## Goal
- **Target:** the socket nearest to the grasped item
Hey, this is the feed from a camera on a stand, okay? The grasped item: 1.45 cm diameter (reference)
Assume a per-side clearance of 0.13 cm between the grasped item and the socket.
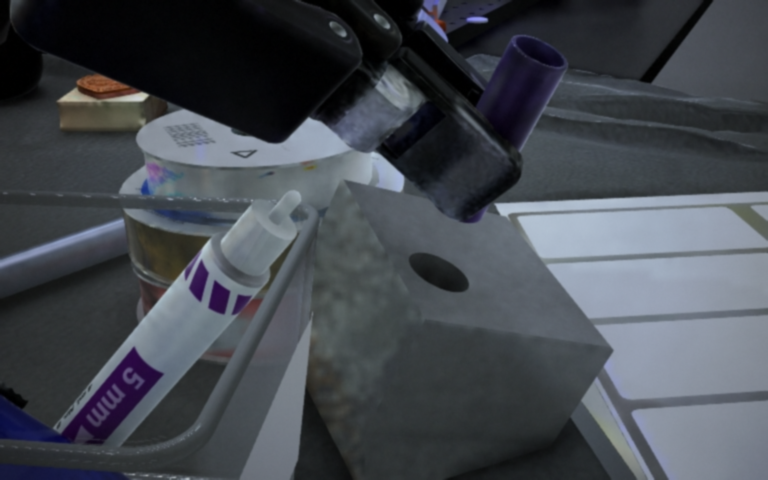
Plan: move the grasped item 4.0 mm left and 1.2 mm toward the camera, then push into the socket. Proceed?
No. That move goes the wrong way. Swing the grasped item's back end 10° away from the camera, pivoting on its leading end. Move the grasped item 4.0 mm right and 1.2 mm toward the camera. Then guide it straight in.
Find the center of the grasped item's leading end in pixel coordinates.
(456, 204)
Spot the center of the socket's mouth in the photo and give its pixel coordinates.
(439, 272)
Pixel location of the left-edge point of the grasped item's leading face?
(431, 191)
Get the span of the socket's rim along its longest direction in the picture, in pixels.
66 px
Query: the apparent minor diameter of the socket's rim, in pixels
28 px
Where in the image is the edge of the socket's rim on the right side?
(468, 287)
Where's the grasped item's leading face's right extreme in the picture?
(481, 218)
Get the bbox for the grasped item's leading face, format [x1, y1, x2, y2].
[430, 186, 482, 223]
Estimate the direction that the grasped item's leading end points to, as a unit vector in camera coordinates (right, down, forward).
[-0.37, 0.73, 0.57]
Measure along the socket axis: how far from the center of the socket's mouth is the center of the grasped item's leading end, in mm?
18.1 mm
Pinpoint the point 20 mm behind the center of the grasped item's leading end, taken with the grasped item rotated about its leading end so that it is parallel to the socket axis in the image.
(492, 136)
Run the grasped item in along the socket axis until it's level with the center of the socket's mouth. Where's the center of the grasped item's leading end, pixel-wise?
(426, 262)
